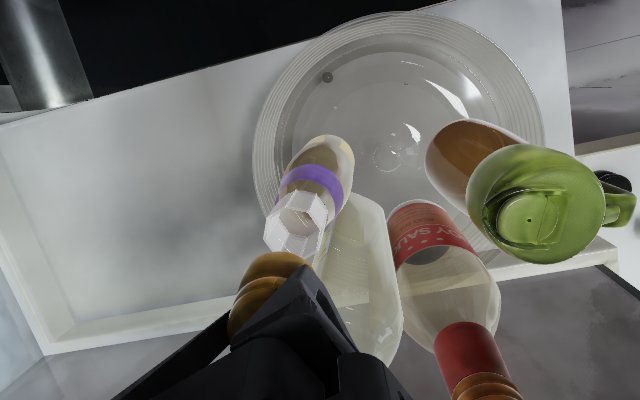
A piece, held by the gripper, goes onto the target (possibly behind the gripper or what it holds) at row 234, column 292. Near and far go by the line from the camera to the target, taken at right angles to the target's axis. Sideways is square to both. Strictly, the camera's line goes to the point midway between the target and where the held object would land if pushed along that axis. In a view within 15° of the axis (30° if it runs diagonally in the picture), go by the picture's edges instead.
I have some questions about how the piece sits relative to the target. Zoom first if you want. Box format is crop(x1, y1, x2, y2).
crop(200, 160, 420, 380)
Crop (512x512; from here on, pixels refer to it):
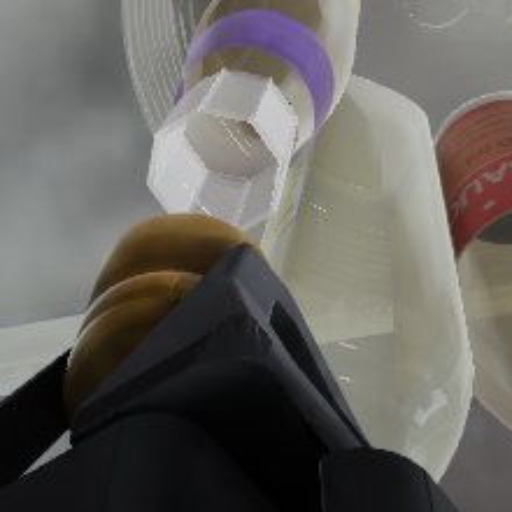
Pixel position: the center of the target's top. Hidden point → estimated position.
(215, 173)
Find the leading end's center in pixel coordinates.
(187, 287)
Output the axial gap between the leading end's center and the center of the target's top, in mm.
10 mm
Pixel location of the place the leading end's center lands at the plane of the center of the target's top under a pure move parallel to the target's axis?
(197, 263)
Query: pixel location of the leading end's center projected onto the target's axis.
(206, 193)
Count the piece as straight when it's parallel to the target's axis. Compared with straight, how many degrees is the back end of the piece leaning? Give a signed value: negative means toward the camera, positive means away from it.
+3°
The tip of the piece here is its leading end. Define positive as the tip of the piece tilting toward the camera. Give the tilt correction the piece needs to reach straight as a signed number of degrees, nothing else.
-3
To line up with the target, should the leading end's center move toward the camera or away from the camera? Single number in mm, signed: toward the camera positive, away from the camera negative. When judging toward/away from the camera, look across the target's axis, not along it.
20
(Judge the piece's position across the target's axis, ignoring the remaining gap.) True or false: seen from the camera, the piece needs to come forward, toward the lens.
True
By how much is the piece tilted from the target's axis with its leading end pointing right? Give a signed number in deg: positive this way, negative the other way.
-7
